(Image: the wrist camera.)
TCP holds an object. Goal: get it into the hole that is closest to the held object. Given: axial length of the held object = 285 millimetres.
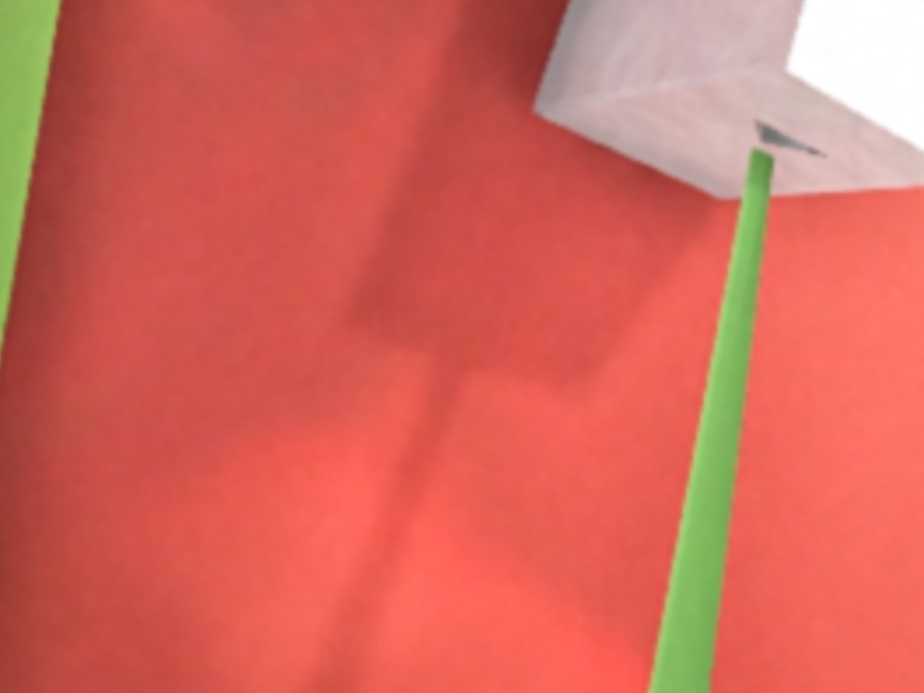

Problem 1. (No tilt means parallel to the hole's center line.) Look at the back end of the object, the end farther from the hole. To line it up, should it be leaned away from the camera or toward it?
Away
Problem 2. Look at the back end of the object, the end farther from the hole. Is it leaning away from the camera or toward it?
Toward it
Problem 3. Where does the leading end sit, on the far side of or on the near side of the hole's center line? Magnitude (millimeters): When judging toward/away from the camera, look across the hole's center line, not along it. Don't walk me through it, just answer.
3.6 mm to the near side
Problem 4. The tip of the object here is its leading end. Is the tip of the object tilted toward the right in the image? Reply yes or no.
no
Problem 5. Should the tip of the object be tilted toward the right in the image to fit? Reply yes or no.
yes
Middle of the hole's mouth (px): [775, 139]
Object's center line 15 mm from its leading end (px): [723, 385]
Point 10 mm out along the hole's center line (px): [737, 282]
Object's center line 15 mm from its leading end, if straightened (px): [698, 385]
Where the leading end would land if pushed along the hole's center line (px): [769, 120]
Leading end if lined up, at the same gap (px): [767, 169]
